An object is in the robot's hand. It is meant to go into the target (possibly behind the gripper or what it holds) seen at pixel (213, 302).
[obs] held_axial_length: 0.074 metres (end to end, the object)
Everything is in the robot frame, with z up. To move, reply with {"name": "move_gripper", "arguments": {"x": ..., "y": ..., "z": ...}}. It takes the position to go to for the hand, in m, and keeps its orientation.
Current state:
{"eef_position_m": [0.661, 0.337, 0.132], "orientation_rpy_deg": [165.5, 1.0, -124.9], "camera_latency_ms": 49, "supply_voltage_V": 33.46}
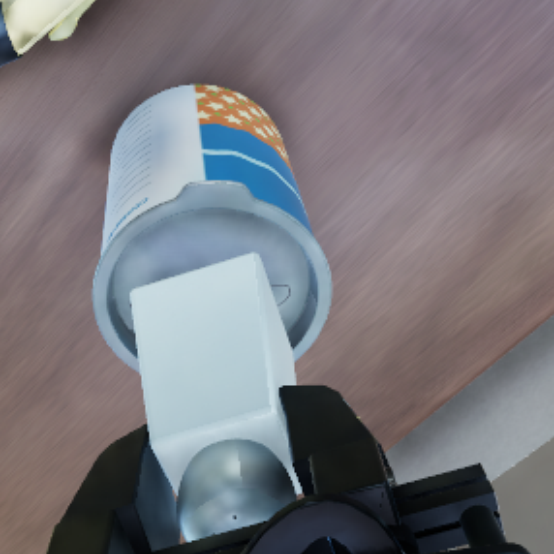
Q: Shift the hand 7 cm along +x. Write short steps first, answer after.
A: Now at [0.661, 0.337, 0.132]
Move by [0.070, 0.000, 0.000]
x: 0.661 + 0.070 = 0.731
y: 0.337 + 0.000 = 0.337
z: 0.132 + 0.000 = 0.132
So: {"name": "move_gripper", "arguments": {"x": 0.731, "y": 0.337, "z": 0.132}}

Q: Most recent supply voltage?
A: 33.46 V
